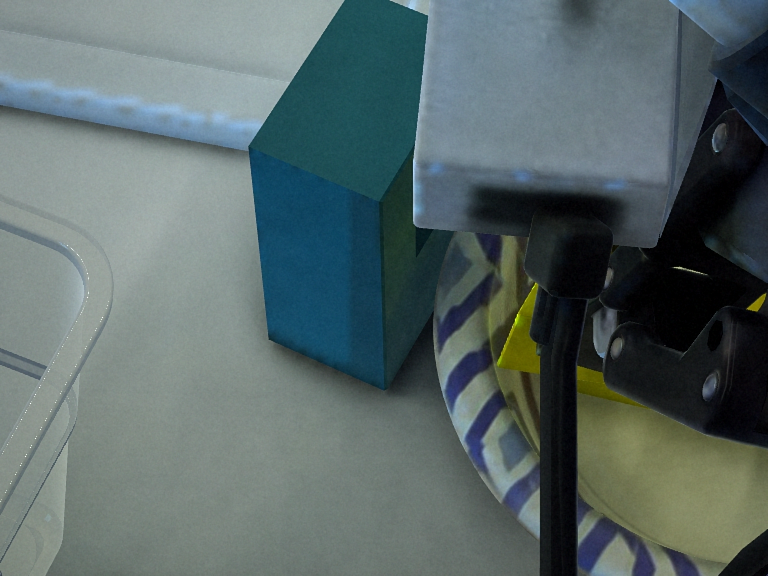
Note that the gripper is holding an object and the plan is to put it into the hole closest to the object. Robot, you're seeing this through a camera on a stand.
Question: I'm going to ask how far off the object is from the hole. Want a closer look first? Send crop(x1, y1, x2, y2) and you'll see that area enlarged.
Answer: crop(290, 0, 730, 440)
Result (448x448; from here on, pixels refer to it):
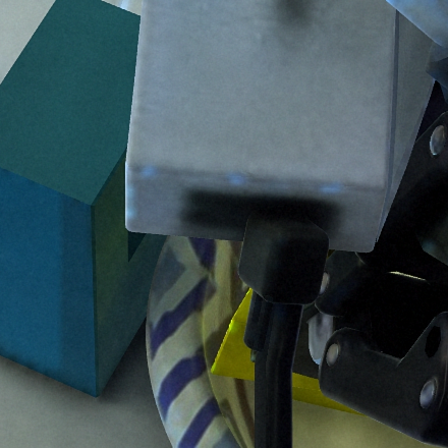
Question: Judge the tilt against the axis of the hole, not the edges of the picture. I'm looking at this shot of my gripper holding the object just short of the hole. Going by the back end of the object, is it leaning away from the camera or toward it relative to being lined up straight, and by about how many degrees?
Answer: Away from the camera, 8.1°
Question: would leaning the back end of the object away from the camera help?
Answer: no
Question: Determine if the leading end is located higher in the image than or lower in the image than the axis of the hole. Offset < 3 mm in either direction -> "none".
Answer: lower
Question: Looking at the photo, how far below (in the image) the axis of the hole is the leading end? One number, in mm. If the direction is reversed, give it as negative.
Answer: 17.3
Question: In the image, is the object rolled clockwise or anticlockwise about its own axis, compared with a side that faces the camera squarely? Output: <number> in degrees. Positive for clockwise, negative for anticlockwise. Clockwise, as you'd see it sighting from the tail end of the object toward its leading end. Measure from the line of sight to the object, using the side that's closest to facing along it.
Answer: 28.2
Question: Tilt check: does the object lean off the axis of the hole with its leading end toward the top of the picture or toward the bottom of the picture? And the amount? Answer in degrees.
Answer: 5.8° up
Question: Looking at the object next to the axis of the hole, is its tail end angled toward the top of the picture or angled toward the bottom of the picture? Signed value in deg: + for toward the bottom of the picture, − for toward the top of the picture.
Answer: 5.8
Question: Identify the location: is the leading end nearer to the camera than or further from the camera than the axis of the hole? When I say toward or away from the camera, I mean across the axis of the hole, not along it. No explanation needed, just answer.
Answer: nearer
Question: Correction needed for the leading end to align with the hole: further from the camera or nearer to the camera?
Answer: further
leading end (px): (245,302)
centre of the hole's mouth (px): (155,181)
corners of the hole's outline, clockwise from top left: (183,97), (181,175), (127,263), (127,189)
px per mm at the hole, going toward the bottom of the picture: 4.3
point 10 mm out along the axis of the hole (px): (194,198)
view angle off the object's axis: 87.0°
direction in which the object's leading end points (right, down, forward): [-0.87, -0.48, 0.11]
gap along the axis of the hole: 33.3 mm
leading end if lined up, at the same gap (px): (286,236)
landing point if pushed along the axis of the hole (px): (112,246)
